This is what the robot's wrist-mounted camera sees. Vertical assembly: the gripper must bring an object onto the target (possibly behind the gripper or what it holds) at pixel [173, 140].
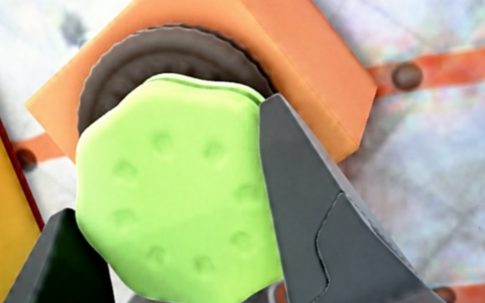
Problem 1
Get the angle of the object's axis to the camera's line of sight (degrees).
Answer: 27
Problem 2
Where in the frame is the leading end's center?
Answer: [197, 187]
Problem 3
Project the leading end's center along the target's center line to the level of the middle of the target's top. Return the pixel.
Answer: [221, 157]
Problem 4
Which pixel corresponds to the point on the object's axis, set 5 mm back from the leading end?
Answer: [190, 197]
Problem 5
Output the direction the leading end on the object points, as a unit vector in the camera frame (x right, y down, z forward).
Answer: [0.24, -0.37, 0.90]
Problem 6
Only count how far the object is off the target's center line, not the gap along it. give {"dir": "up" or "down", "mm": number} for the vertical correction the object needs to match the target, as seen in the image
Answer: {"dir": "up", "mm": 3}
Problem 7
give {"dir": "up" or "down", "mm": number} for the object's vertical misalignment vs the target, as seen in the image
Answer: {"dir": "down", "mm": 3}
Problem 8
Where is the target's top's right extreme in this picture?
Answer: [279, 149]
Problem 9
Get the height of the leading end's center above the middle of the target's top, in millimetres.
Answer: 18
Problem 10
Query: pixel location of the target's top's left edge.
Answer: [75, 131]
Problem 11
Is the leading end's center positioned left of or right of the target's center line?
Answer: right
